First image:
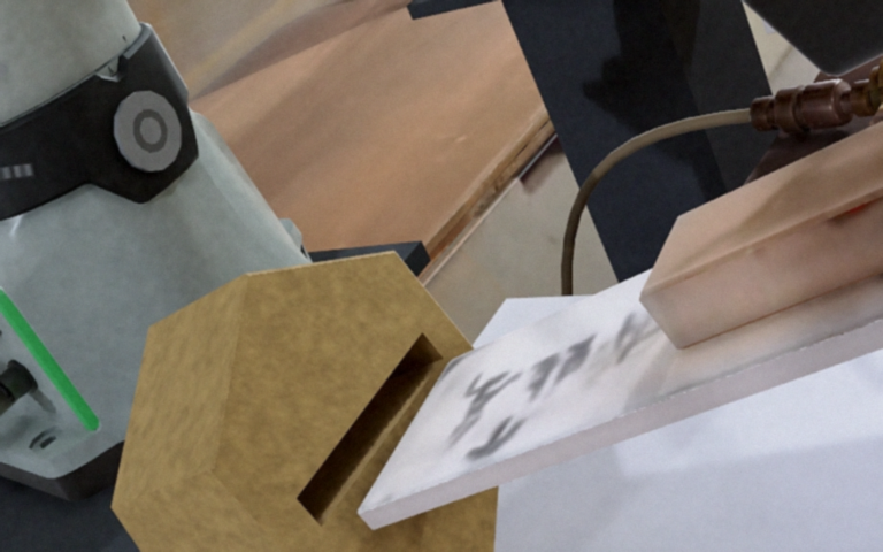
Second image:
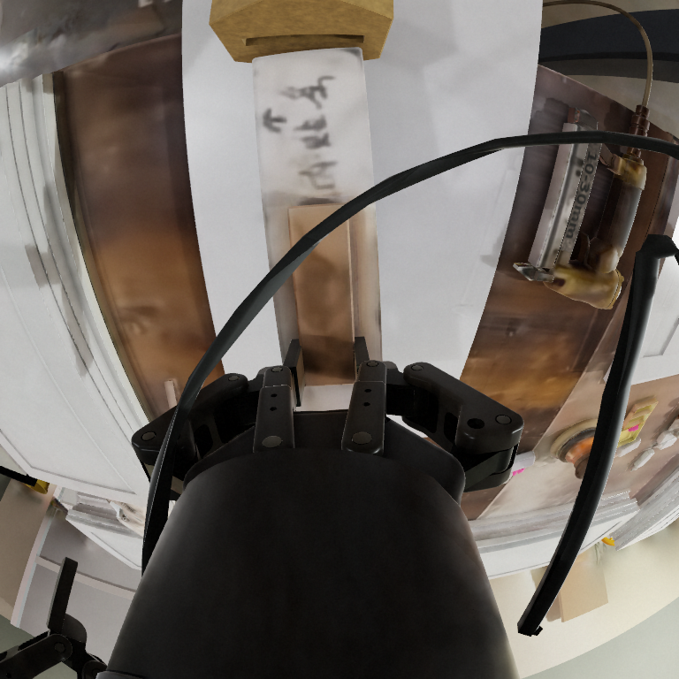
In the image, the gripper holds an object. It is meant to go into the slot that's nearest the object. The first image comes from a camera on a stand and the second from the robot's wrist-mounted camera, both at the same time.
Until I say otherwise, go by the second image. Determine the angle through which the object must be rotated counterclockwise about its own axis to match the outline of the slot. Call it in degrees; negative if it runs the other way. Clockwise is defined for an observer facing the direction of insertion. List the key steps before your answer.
Across its leading end, its midline runs from (253, 59) to (361, 49)
Matched to the slot, that would run from (253, 58) to (361, 49)
So it's rolled about 1° counterclockwise
Final answer: -1

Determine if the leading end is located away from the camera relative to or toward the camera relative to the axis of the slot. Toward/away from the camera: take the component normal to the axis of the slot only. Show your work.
The second image: leading end at (306, 52), slot at (303, 38)
The first image: leading end at (411, 440), slot at (375, 423)
Let g be the gap along the axis, d the offset away from the second image's camera, and s the offset to the right in the second image
s ≈ 2.3 mm
In the second image it looks 8.2 mm out along the axis: 0.87 g + 0.49 d = 8.2
In the first image it looks 7.0 mm across the axis (down is positive): 0.93 d - 0.37 s = 7.0
Solving: g = 4.7 mm, d = 8.4 mm
Final answer: Away

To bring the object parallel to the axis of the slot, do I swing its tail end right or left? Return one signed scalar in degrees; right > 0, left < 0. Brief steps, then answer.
Leading end at (306, 52)
50 mm back along its center line: (312, 133)
If it were straight, that would be at (304, 134)
The difference has a component of 8.0 px right
At about 1.93 px/mm, that's 8.0 / 1.93 = 4.1 mm
Its tail end leans asin(4.1 / 50) = 5° that way, so its leading end points left
Final answer: -5

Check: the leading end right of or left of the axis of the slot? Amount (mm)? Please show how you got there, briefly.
Leading end at (306, 52), slot at (303, 38)
Gap along the axis ≈ 4.7 mm
Pushed straight in, it lands at (307, 45)
Its miss has a component of 4.4 px right
Scale that way ≈ 1.91 px/mm
Offset = 4.4 / 1.91 = 2.3 mm
Final answer: Right, 2.3 mm
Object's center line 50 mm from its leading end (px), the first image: (562, 379)
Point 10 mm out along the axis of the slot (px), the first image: (400, 414)
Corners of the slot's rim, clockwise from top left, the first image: (422, 332), (443, 358), (321, 526), (296, 498)
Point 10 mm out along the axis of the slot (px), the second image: (302, 53)
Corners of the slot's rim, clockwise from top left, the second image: (241, 39), (364, 35), (363, 43), (245, 46)
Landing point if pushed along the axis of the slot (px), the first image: (399, 444)
